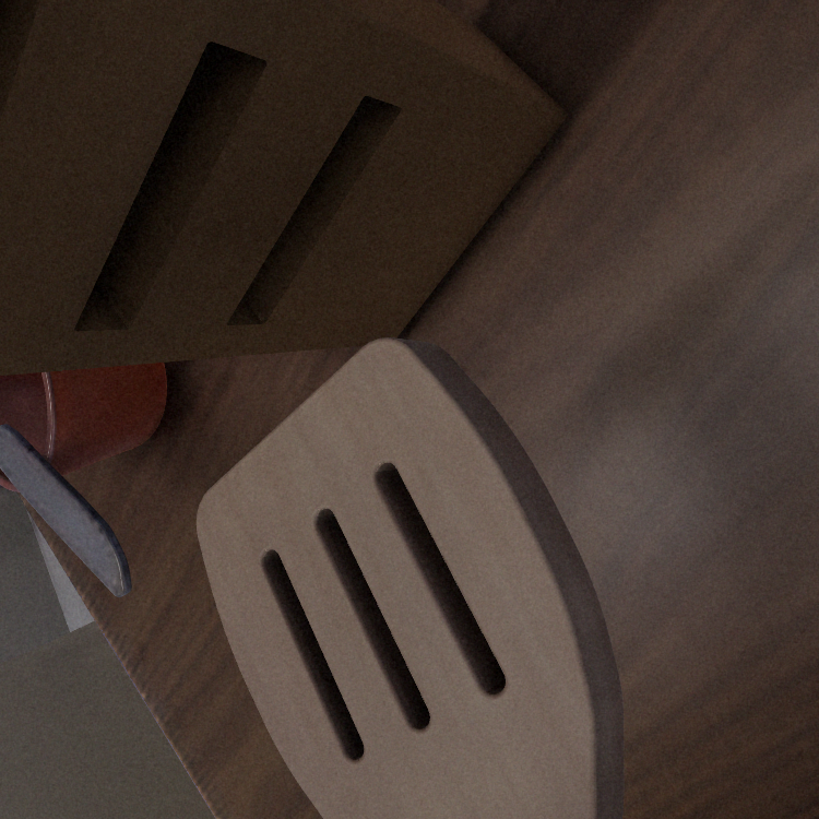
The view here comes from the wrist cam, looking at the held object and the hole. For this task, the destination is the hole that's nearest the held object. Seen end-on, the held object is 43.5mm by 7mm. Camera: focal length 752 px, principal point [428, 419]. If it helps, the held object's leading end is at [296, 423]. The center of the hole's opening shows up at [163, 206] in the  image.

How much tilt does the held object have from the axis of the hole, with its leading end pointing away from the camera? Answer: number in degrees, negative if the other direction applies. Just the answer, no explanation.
0.0
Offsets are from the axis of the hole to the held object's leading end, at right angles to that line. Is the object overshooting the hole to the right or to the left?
left
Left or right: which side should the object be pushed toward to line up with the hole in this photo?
right
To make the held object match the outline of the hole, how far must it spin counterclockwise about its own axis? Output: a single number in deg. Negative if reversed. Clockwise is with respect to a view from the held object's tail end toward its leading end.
3.5
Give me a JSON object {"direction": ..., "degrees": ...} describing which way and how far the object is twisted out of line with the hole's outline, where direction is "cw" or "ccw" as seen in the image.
{"direction": "cw", "degrees": 3.5}
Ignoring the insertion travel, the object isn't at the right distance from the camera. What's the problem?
It's too close to the camera.
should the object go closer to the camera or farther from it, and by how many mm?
farther from the camera, 1 mm
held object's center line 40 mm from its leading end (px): [459, 758]
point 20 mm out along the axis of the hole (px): [243, 312]
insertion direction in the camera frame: [-0.60, -0.74, 0.29]
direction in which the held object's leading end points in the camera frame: [-0.46, -0.83, 0.31]
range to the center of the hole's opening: 10.9 cm
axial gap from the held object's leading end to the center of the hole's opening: 37 mm
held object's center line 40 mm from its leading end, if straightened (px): [516, 719]
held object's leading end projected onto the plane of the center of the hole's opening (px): [142, 214]
